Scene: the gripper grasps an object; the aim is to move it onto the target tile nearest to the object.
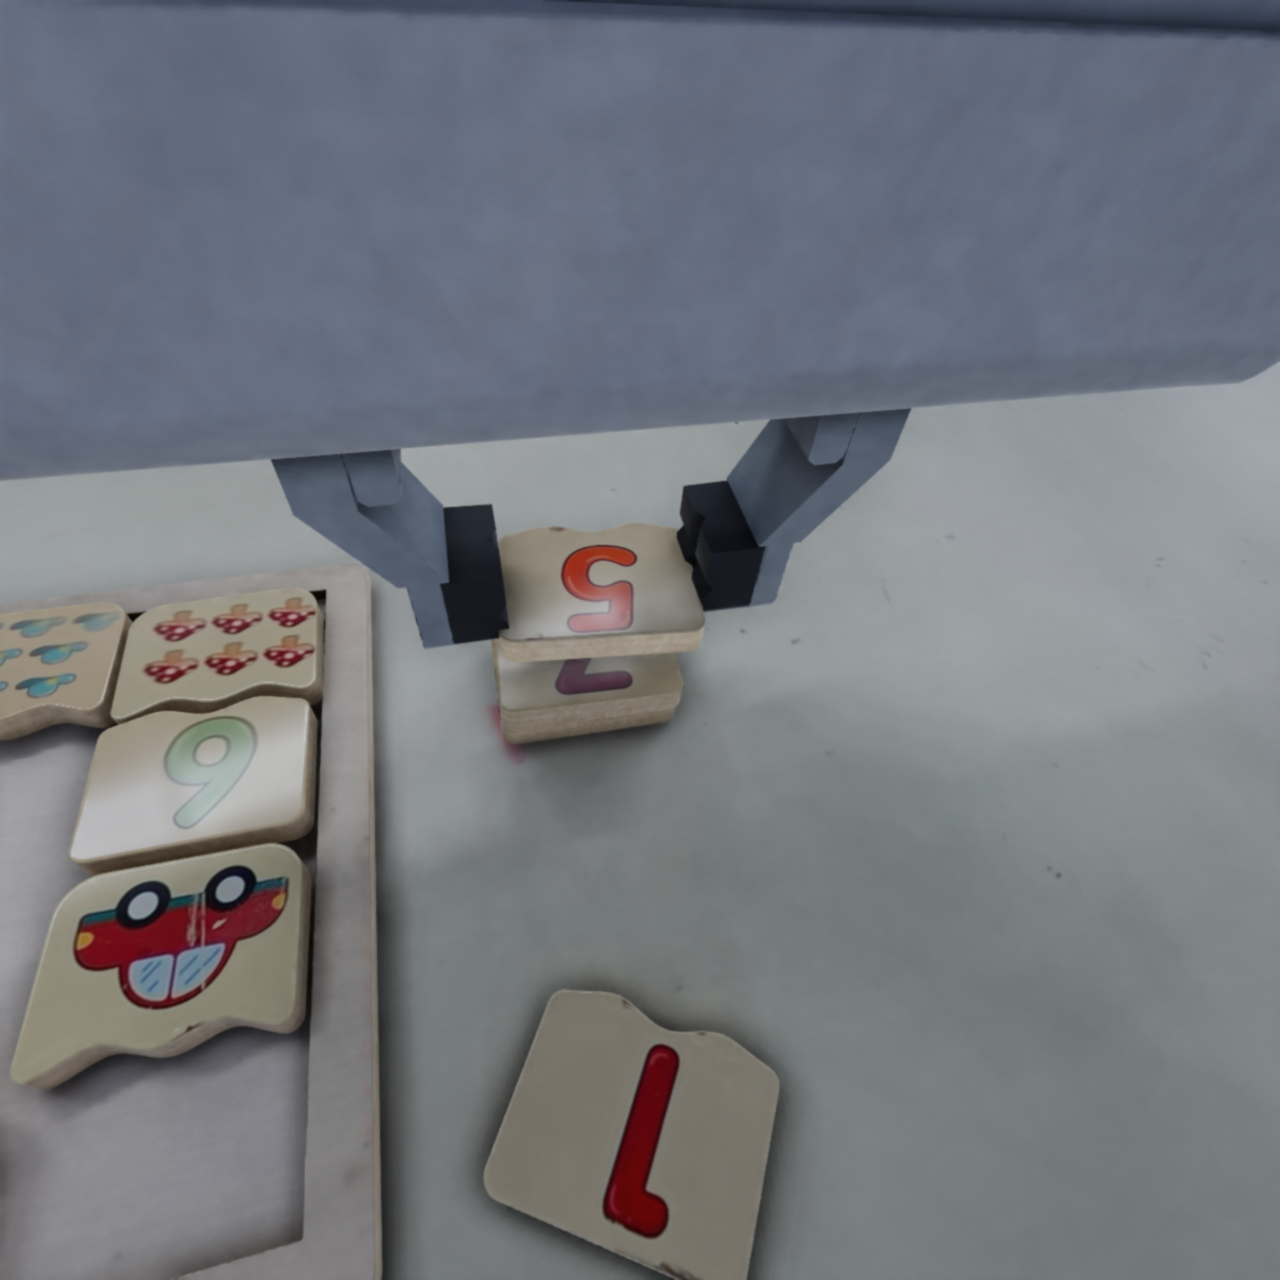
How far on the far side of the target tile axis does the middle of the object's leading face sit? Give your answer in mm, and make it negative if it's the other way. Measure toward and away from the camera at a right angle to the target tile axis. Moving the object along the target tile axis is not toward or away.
1
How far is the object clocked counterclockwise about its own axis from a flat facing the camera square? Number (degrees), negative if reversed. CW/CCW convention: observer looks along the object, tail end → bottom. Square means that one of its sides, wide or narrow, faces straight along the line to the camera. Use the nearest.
6
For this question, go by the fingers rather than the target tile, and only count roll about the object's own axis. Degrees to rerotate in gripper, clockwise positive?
-5°
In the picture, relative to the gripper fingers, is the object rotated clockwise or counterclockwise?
It's rotated clockwise.
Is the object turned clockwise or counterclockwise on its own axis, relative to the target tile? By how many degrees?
Clockwise, 4°
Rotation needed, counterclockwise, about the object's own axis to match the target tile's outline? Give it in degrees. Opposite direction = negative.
4
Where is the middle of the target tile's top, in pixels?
[584, 645]
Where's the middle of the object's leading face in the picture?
[597, 598]
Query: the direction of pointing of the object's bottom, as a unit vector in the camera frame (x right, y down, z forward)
[-0.06, 0.63, 0.78]
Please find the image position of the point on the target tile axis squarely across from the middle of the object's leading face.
[584, 599]
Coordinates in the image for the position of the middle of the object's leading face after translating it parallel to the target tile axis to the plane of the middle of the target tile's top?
[596, 643]
